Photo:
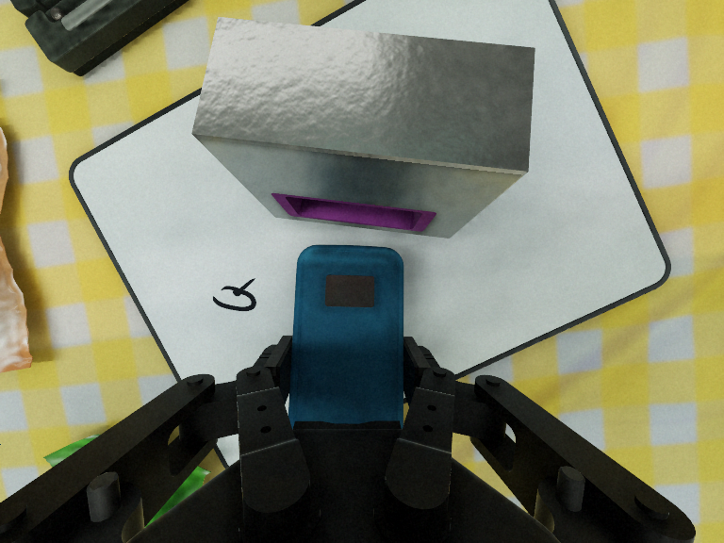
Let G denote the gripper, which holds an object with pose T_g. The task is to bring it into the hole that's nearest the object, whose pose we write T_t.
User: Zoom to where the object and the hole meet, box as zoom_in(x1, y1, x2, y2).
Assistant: zoom_in(210, 150, 550, 490)
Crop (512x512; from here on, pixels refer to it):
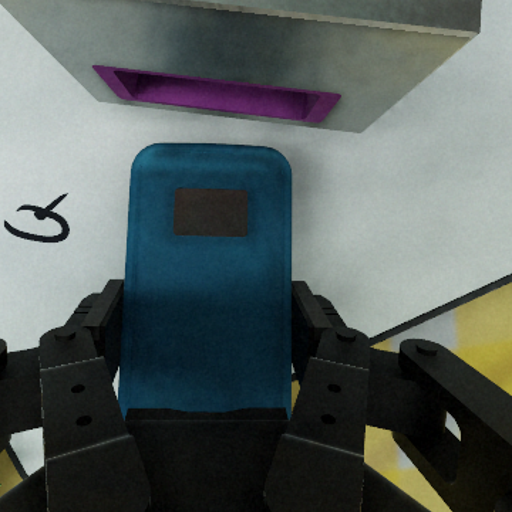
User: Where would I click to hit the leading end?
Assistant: (212, 149)
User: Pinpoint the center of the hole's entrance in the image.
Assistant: (217, 96)
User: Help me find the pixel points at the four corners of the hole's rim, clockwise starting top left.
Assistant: (111, 69), (321, 94), (306, 119), (133, 98)
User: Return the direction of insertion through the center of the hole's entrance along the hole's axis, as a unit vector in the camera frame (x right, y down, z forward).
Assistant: [0.13, -0.98, 0.13]
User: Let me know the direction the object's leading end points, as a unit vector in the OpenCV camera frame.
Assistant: [0.02, -0.99, 0.14]
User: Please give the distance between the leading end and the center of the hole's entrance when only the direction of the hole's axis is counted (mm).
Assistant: 8.8
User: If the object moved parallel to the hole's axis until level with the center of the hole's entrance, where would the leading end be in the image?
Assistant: (215, 126)
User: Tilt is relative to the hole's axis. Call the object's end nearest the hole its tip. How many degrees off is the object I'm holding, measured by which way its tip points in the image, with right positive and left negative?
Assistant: -6°
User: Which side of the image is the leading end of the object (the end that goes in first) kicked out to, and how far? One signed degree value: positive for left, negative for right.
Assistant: 6°
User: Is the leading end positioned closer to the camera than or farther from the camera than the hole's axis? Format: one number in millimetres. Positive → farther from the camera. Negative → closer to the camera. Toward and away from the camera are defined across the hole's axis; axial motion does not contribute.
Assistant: 32.9
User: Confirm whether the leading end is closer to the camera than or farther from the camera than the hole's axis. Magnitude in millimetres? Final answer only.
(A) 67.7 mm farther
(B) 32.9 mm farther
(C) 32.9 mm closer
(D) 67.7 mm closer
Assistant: B
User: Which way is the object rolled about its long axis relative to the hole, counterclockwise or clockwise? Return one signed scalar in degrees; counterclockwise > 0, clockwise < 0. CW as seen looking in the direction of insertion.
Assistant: -4
